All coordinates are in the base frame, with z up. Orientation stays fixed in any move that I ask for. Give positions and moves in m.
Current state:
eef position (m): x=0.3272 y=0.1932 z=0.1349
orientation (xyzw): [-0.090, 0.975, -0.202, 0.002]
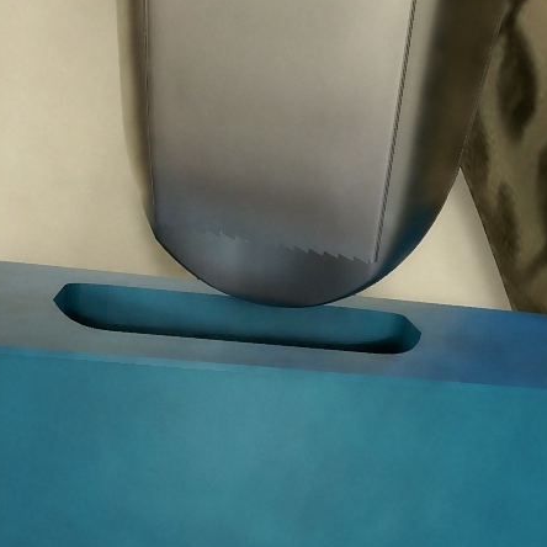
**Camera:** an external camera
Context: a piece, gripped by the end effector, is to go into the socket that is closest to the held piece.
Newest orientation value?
[-0.090, 0.975, -0.202, 0.002]
